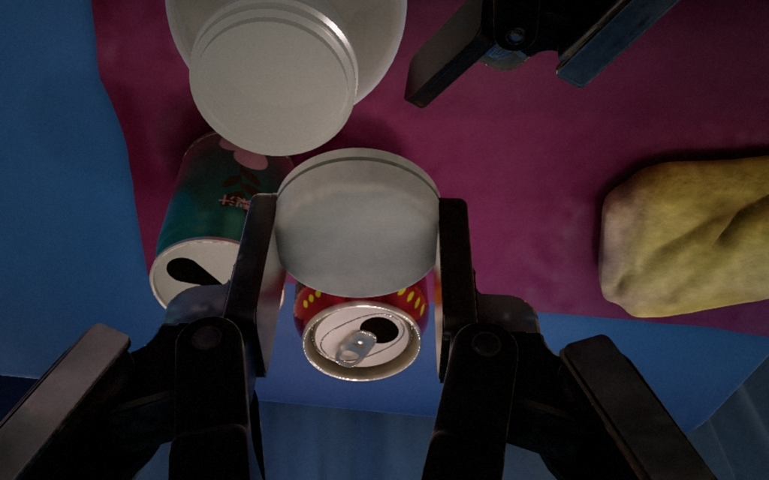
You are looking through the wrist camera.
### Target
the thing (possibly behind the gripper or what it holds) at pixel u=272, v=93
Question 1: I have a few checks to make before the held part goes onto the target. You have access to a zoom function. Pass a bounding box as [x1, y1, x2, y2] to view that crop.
[120, 0, 580, 460]
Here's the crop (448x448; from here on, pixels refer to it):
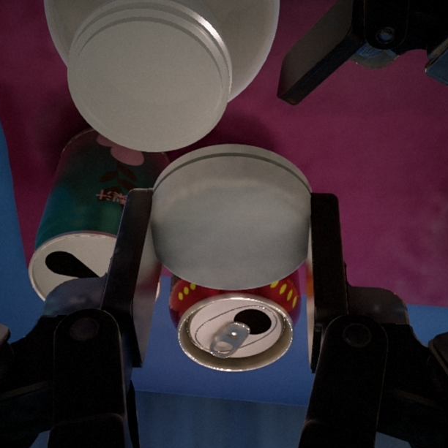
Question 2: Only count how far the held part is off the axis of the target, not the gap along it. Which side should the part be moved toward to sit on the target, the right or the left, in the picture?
left
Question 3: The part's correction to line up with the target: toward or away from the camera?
Toward
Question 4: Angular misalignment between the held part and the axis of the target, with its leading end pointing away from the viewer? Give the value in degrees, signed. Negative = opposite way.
-5.8
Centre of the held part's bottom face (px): [232, 205]
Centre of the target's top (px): [148, 91]
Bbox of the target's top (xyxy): [72, 20, 222, 152]
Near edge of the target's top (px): [149, 20]
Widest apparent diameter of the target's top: 152 px
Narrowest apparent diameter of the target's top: 129 px
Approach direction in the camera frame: [-0.03, -0.67, 0.74]
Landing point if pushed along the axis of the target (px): [232, 166]
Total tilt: 5.8°
